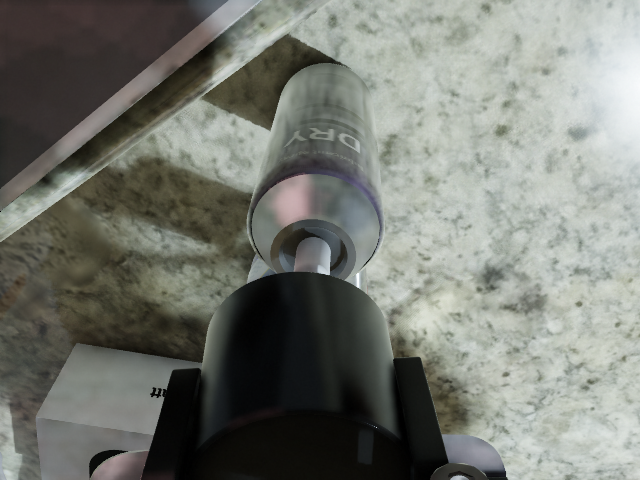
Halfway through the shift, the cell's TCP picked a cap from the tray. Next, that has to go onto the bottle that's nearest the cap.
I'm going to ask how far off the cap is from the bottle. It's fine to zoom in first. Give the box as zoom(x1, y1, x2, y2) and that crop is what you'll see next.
zoom(110, 180, 410, 480)
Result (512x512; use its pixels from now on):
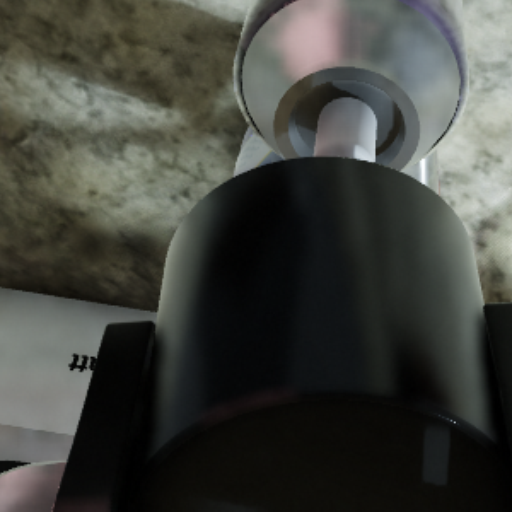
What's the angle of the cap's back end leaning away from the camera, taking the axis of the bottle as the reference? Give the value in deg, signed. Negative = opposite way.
+1
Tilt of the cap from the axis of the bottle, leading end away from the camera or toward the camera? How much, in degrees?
Toward, 1°
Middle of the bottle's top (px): [343, 170]
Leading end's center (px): [321, 279]
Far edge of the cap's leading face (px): [311, 384]
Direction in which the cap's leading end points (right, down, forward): [-0.04, -0.56, 0.83]
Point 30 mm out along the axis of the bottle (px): [333, 275]
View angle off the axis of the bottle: 36°
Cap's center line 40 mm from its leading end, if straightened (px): [300, 480]
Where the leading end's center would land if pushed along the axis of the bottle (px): [332, 168]
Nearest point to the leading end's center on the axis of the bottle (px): [333, 281]
